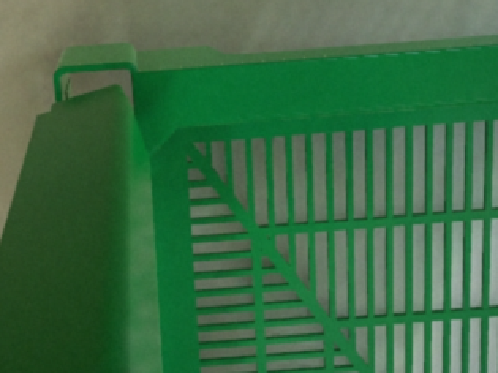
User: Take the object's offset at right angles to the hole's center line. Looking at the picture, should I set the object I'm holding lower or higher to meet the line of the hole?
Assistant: higher
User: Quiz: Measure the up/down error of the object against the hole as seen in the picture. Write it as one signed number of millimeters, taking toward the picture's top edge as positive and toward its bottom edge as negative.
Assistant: -3 mm
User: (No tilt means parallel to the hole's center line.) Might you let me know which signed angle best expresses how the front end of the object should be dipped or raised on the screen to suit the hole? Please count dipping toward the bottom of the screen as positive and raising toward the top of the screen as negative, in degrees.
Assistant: +4°
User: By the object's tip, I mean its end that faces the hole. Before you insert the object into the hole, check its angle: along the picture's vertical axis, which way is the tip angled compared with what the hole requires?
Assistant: Up
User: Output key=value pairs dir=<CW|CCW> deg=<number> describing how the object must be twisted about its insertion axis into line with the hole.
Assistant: dir=CW deg=14
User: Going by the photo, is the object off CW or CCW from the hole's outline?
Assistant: It's off 14° CCW.
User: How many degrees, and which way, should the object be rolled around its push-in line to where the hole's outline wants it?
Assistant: 14° clockwise.
